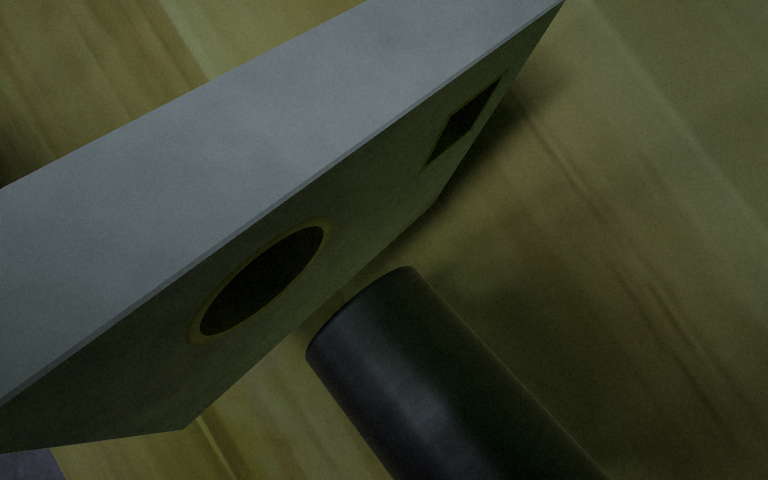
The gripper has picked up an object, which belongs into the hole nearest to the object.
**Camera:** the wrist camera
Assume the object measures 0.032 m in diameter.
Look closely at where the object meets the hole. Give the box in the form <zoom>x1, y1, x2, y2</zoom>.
<zoom>100, 40, 540, 480</zoom>
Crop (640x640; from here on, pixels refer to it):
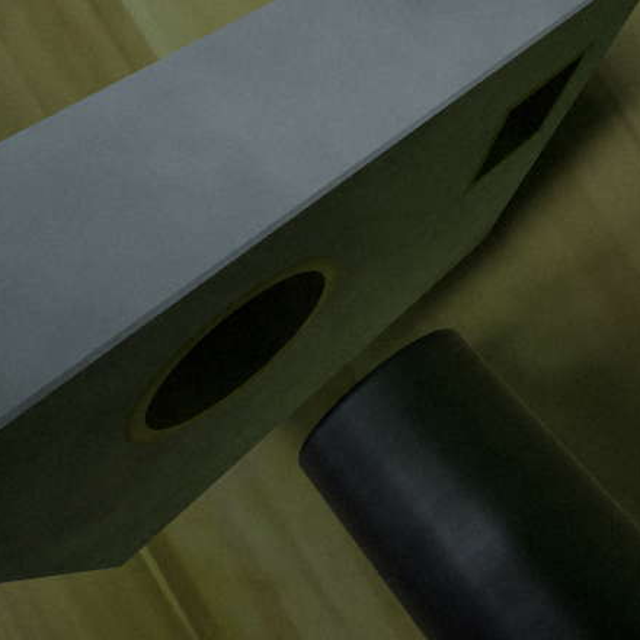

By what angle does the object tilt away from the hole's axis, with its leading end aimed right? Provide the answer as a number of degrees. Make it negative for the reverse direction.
5

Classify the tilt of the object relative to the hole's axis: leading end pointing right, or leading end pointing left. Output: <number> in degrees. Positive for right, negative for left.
5

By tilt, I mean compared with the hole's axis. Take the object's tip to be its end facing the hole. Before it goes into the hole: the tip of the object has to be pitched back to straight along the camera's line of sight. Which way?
Toward the lens

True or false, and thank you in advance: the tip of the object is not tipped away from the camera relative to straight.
False

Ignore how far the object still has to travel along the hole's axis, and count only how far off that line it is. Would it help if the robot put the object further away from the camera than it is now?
No

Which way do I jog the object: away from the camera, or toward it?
toward
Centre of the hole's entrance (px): [243, 350]
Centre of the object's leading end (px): [380, 396]
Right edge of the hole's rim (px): [324, 277]
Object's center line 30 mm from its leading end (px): [512, 556]
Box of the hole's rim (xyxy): [144, 271, 325, 430]
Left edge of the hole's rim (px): [155, 430]
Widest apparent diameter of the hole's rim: 232 px
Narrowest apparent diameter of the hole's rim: 61 px
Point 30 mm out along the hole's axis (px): [383, 500]
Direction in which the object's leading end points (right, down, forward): [-0.64, -0.70, 0.32]
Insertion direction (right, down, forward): [-0.71, -0.69, 0.15]
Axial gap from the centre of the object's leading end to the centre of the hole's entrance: 18.9 mm
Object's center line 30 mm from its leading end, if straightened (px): [519, 540]
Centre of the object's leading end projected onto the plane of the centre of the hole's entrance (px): [299, 313]
